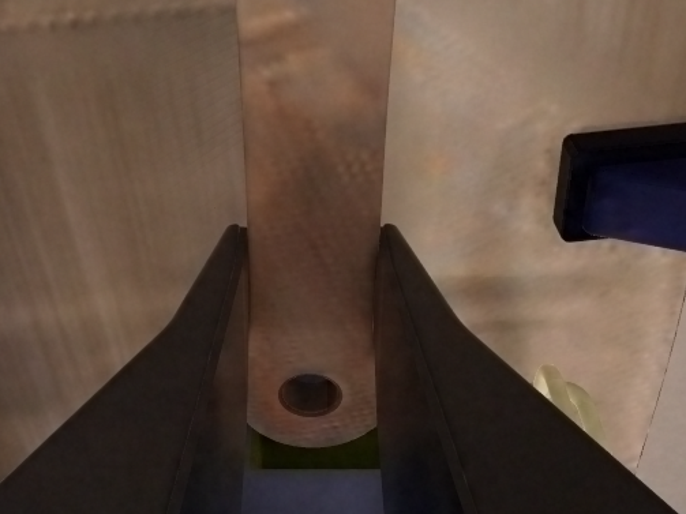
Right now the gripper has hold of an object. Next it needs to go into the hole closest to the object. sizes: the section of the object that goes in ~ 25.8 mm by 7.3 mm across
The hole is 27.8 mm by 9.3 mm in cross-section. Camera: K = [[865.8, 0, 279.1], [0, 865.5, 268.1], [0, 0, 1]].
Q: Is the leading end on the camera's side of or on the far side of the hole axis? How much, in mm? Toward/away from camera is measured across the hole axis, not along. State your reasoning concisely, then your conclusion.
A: Leading end at [310, 432], hole at [336, 447]
Gap along the axis ≈ 7.2 mm
Pushed straight in, it lands at [311, 459]
Its miss has a component of 11.7 px towards the camera
Scale that way ≈ 4.52 px/mm
Offset = 11.7 / 4.52 = 2.6 mm
So: Camera's side, 2.6 mm

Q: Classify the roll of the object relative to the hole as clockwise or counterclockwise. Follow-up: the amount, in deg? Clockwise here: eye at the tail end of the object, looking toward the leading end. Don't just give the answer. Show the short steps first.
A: Across its leading end, its midline runs from [276, 431] to [345, 433]
Matched to the hole, that would run from [276, 431] to [345, 432]
So it's rolled about 1° clockwise
So: Clockwise, 1 degree

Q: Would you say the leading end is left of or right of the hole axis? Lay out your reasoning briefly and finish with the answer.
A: Leading end at [310, 432], hole at [336, 447]
Gap along the axis ≈ 7.2 mm
Pushed straight in, it lands at [311, 459]
Its miss has a component of 25.2 px left
Scale that way ≈ 5.71 px/mm
Offset = 25.2 / 5.71 = 4.4 mm
So: Left

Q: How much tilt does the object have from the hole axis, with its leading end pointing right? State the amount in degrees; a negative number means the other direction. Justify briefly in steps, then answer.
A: Leading end at [310, 432]
50 mm back along its center line: [314, 186]
If it were straight, that would be at [306, 183]
The difference has a component of 8.5 px right
At about 7.54 px/mm, that's 8.5 / 7.54 = 1.1 mm
Its tail end leans asin(1.1 / 50) = 1° that way, so its leading end points left
So: -1

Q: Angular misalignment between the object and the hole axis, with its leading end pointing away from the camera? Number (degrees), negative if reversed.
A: 1

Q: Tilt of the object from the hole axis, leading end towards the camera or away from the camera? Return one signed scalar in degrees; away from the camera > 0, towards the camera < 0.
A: 1
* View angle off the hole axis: 40 degrees
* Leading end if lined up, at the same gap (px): [336, 420]
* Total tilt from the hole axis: 2 degrees
